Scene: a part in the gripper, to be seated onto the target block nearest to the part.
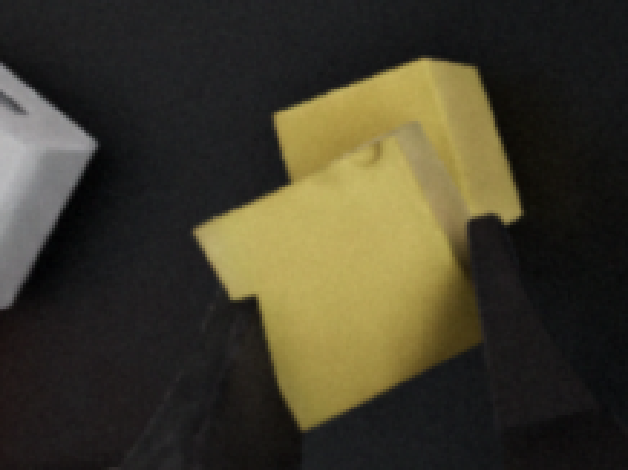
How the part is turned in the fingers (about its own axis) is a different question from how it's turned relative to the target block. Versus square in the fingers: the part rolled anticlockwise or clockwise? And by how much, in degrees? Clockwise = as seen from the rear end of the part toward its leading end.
anticlockwise, 14°

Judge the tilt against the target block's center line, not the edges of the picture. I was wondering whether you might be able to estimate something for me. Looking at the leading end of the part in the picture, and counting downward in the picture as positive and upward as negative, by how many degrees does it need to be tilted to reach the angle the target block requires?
+6°

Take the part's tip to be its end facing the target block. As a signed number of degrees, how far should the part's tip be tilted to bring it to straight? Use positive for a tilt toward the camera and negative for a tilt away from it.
+12°

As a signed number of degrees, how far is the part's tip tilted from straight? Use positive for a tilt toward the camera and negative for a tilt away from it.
-12°

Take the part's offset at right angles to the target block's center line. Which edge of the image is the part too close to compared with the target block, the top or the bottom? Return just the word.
bottom

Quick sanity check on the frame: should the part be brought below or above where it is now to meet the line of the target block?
Above

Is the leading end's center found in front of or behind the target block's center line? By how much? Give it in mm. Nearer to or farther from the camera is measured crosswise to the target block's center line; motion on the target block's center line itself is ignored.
in front, 3.7 mm

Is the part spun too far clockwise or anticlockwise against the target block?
anticlockwise

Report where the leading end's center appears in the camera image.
(383, 245)

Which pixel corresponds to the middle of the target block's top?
(369, 171)

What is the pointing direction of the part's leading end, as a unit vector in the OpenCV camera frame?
[0.11, -0.12, 0.99]

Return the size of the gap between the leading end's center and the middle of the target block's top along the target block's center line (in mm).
8.0 mm

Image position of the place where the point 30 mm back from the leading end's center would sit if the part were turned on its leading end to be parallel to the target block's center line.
(307, 265)

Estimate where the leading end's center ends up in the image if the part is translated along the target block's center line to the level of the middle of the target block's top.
(400, 240)
